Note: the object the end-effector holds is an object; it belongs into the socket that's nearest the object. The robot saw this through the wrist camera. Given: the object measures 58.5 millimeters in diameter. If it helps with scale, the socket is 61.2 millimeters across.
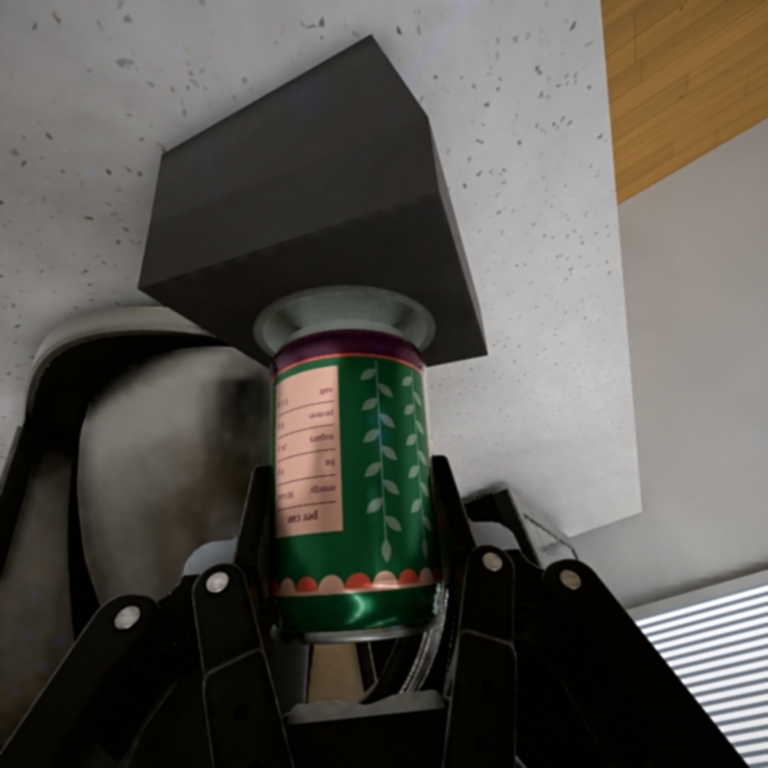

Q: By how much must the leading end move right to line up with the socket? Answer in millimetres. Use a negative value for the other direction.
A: -0.5
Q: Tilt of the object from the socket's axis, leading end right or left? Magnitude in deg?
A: 0°
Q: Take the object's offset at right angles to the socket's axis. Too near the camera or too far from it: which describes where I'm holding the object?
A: Too far from it.
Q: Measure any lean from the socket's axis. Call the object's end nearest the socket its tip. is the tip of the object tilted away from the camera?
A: yes
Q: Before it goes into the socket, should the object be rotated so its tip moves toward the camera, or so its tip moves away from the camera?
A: It should be rotated so its tip moves toward the camera.
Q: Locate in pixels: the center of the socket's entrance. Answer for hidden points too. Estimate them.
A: (346, 338)
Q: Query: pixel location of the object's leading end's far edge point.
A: (348, 382)
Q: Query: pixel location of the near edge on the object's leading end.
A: (347, 317)
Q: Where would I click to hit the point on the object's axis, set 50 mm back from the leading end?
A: (352, 485)
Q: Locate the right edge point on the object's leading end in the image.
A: (414, 352)
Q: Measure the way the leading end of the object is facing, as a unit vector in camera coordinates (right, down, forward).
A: [-0.07, -0.91, 0.40]
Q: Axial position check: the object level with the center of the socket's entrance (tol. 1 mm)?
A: No
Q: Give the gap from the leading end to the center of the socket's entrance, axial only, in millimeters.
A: 5.0 mm
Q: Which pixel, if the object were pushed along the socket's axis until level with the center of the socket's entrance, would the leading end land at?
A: (347, 343)
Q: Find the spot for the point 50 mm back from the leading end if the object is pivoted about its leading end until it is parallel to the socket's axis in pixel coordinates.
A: (352, 486)
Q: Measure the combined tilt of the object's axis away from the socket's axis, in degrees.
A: 2°
